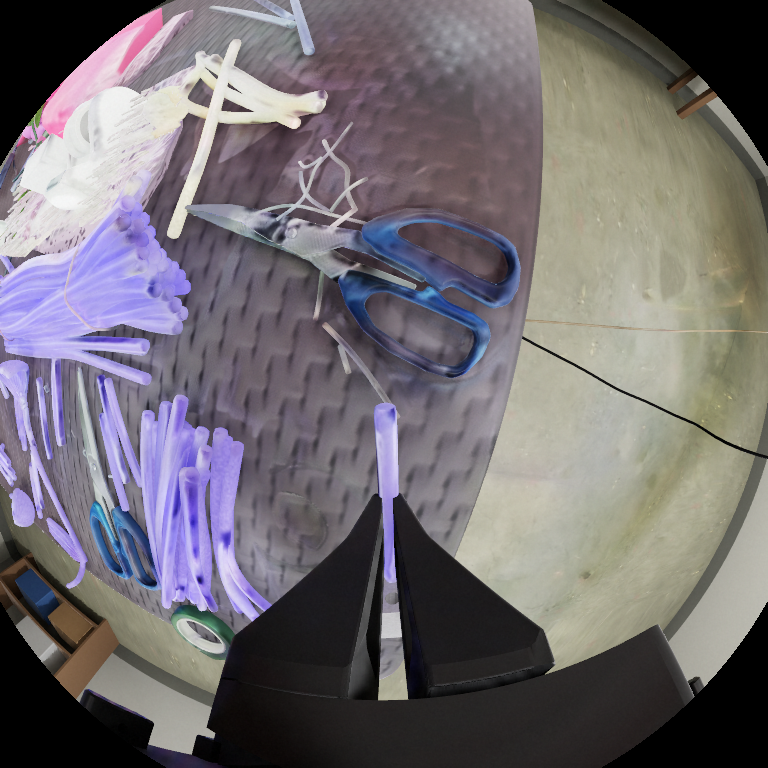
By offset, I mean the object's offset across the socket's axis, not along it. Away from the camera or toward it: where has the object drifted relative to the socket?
Toward it
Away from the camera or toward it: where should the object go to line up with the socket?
Away from it
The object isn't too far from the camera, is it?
No, it isn't.
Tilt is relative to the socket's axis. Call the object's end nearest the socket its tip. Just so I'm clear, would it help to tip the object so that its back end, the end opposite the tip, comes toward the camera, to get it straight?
Yes
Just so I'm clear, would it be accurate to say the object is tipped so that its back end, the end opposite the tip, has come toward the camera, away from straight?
No
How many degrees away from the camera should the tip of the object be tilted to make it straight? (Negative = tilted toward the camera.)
4°
